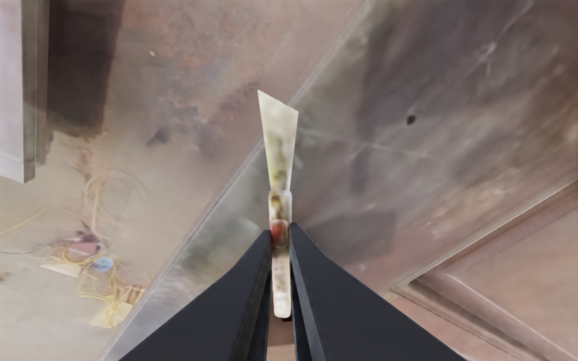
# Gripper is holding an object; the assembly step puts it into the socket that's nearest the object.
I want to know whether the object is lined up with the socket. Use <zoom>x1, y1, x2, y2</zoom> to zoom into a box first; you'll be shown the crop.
<zoom>220, 241, 340, 361</zoom>
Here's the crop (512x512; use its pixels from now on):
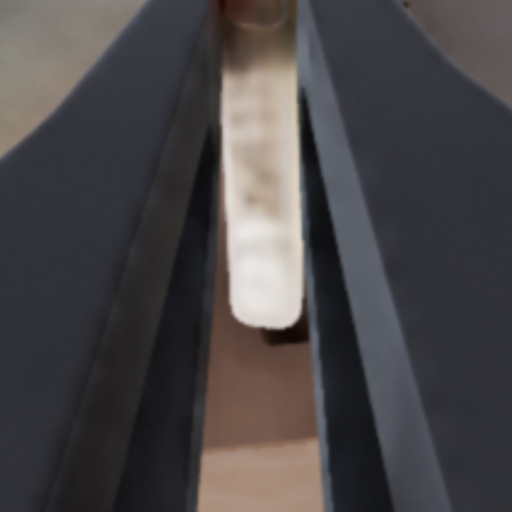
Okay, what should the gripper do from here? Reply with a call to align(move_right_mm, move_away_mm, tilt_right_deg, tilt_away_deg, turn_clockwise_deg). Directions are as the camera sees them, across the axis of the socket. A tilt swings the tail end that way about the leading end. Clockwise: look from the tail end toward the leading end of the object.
align(3.5, 8.4, -8, -1, -8)
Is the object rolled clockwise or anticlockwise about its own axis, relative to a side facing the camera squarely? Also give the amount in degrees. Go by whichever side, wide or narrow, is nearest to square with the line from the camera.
9° clockwise
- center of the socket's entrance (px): (297, 321)
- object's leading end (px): (266, 315)
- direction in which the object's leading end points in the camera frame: [0.00, 0.88, 0.48]
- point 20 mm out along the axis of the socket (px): (276, 239)
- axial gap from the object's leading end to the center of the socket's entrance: 19.3 mm
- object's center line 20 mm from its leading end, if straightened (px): (240, 218)
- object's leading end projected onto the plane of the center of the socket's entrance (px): (288, 393)
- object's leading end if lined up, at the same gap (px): (277, 242)
